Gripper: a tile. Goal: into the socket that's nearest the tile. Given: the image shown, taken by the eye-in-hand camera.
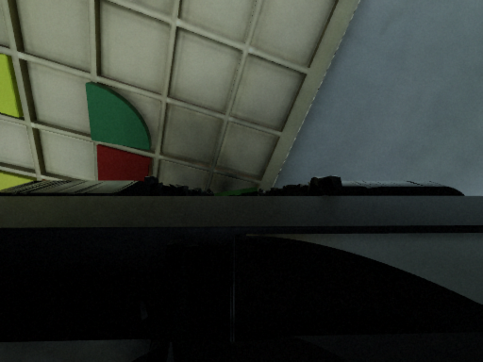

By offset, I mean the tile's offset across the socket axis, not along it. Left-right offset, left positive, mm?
-3.6 mm
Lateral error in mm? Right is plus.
3.6 mm
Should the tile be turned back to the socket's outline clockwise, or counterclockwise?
clockwise
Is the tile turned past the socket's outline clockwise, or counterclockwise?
counterclockwise
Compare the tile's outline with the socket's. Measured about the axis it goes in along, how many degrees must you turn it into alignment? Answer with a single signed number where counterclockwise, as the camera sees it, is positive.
-27 degrees
